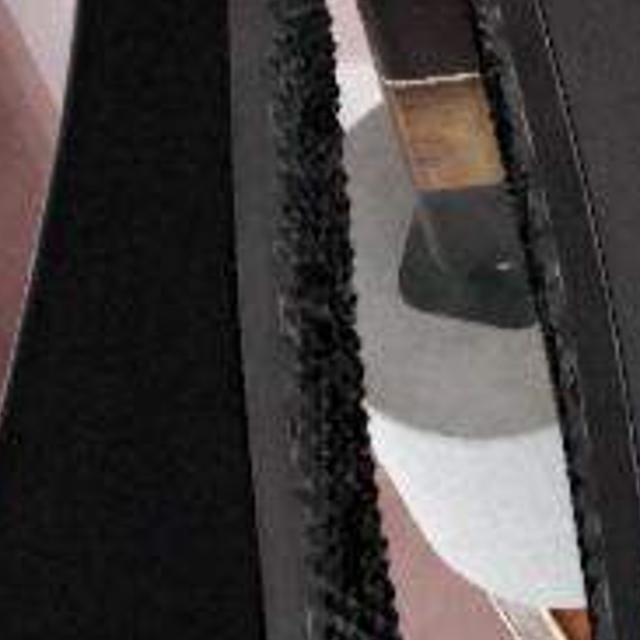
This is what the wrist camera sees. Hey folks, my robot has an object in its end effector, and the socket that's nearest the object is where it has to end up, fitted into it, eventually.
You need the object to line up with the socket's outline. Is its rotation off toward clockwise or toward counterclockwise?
It's off toward counterclockwise.
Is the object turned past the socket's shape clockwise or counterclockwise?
counterclockwise
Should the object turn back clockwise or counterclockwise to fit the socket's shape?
clockwise
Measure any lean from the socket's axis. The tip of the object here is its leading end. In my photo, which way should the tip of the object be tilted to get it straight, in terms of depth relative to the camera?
Toward the camera
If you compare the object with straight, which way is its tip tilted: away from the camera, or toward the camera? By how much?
Away from the camera, 4 degrees
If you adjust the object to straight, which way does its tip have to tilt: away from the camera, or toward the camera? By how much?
Toward the camera, 4 degrees
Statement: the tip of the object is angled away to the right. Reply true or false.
false
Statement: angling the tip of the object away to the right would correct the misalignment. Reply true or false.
true
